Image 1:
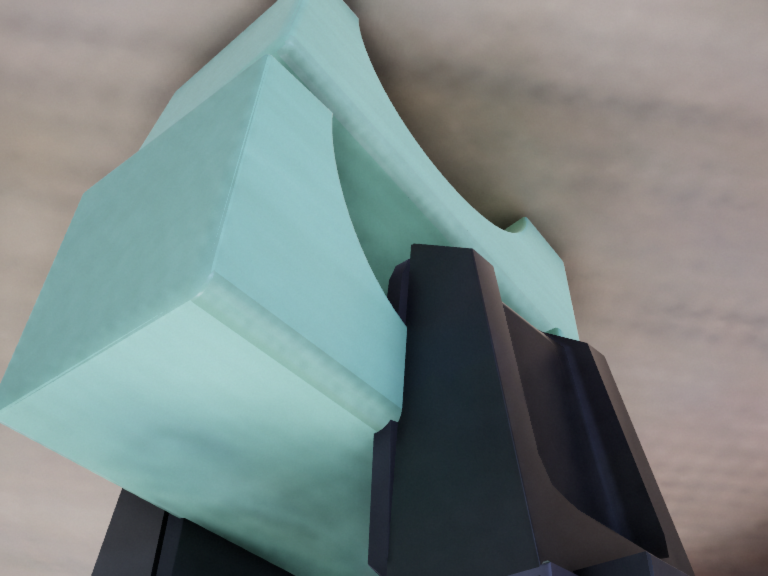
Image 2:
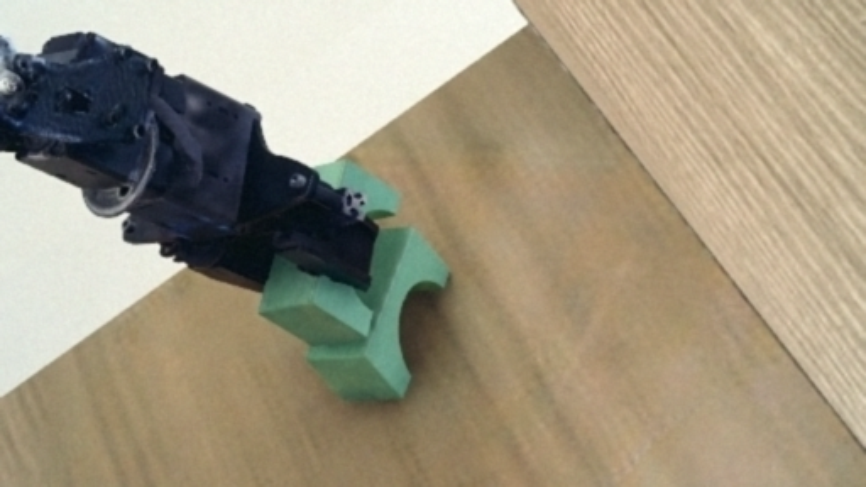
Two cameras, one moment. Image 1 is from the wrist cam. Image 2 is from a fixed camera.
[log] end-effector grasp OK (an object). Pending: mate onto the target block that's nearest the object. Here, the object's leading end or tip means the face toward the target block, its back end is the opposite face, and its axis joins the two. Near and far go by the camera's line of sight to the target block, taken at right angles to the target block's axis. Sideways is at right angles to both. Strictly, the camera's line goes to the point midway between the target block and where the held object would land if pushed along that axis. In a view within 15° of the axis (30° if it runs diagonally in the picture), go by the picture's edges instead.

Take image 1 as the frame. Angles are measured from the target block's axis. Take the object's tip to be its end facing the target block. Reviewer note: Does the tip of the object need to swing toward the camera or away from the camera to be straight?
The tip needs to swing 14° away from the camera.
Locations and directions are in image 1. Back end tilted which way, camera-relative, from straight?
Away from the camera.
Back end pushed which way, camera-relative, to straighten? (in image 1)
Toward the camera.
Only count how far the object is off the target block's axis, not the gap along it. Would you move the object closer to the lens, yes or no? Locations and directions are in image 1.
No
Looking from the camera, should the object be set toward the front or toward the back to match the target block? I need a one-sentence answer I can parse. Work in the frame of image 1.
It should be set toward the back.
